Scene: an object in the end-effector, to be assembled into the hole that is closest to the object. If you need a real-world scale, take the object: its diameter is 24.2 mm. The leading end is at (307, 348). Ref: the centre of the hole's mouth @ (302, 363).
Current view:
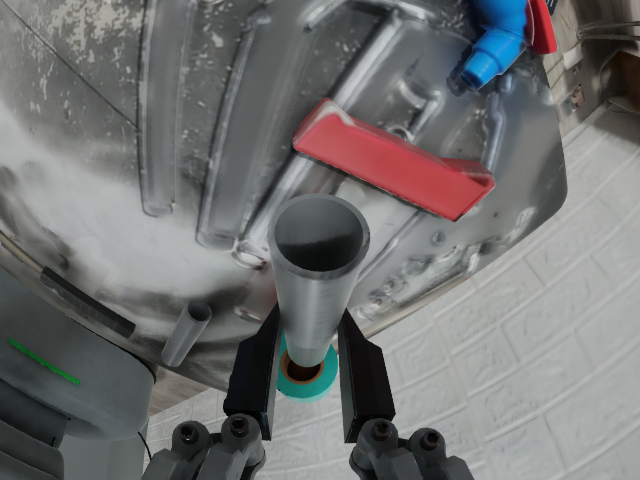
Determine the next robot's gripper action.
Tilt the object's rear end 4 deg to the left and 4 deg toward the top of the picture, pivoting on its leading end. Shift the object 4 mm to the left and 5 mm toward the bottom of the picture. Then slide it straight in.
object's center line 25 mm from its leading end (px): (308, 338)
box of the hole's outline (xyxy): [283, 346, 320, 381]
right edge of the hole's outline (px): (320, 363)
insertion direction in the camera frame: [0.01, 0.61, 0.80]
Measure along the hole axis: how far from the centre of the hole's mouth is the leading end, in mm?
Unclear when looking along the axis: probably 7 to 28 mm. A look from the side would settle it.
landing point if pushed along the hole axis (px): (308, 356)
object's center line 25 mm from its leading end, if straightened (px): (305, 335)
